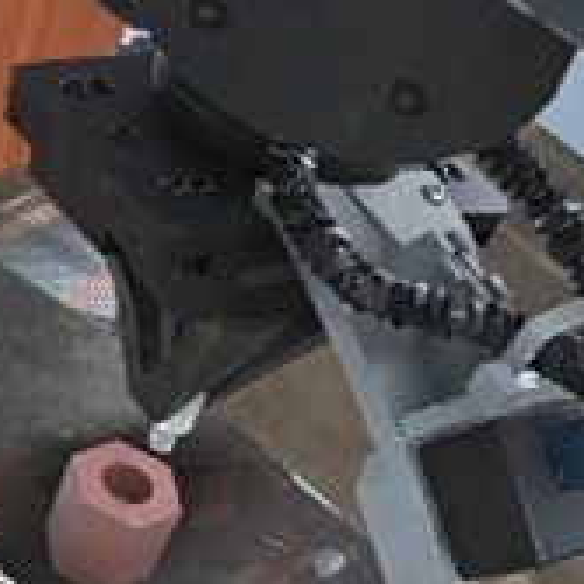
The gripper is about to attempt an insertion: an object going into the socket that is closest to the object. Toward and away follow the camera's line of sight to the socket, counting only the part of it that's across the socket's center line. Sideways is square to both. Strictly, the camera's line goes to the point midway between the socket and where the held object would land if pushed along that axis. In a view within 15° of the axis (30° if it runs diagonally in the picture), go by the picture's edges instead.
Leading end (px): (160, 443)
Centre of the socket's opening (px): (127, 482)
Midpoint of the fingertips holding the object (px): (169, 401)
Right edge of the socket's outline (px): (152, 495)
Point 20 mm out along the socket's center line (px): (146, 441)
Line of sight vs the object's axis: 47°
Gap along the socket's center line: 25.4 mm
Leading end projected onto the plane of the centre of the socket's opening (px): (135, 497)
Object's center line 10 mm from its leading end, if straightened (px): (170, 421)
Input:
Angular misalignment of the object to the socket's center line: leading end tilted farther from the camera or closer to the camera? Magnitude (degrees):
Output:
Can't tell exactly from this view: probably between 3° closer and 29° farther. I'd look again from closer, or from another side.
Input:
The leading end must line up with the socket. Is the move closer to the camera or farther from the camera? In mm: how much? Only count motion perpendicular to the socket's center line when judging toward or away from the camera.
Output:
Farther, 4.4 mm
